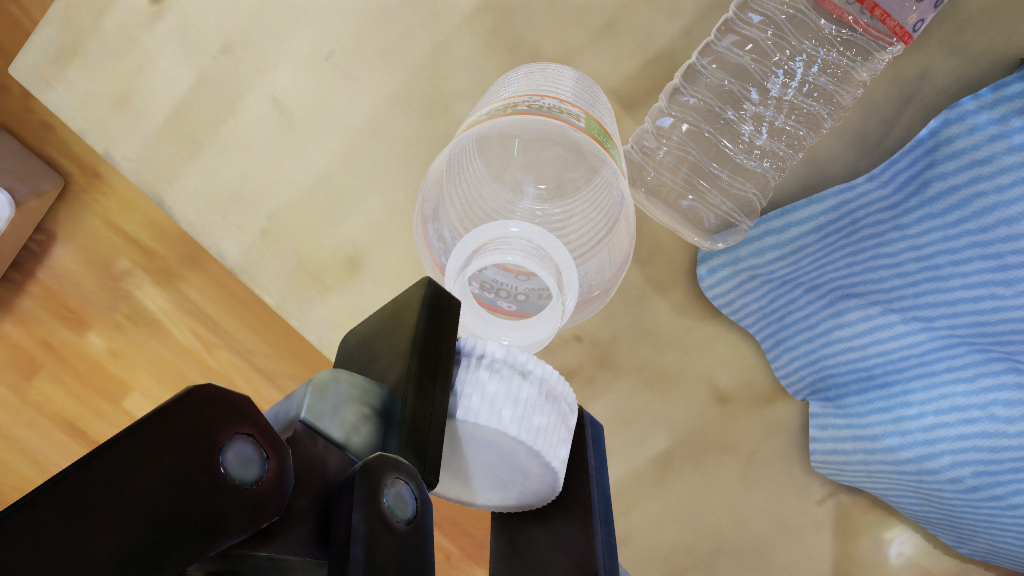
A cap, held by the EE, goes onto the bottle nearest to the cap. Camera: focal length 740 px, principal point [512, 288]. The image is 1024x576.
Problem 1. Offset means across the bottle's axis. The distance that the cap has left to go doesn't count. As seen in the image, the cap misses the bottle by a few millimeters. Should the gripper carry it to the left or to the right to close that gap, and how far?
To the left, 1 mm
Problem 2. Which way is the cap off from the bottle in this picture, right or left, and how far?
Right, 1 mm
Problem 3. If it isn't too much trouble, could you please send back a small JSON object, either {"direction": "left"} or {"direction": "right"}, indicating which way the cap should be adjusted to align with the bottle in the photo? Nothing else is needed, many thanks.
{"direction": "left"}
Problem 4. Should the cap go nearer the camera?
No
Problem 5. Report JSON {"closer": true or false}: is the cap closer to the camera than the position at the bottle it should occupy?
{"closer": true}
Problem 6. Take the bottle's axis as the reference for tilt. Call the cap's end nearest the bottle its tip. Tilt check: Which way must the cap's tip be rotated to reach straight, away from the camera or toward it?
The tip must be rotated 26° away from the camera.
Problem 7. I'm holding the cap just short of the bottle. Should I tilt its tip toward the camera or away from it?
Away from the camera.
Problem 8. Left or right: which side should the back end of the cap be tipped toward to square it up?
Right
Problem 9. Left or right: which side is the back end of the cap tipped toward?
Left
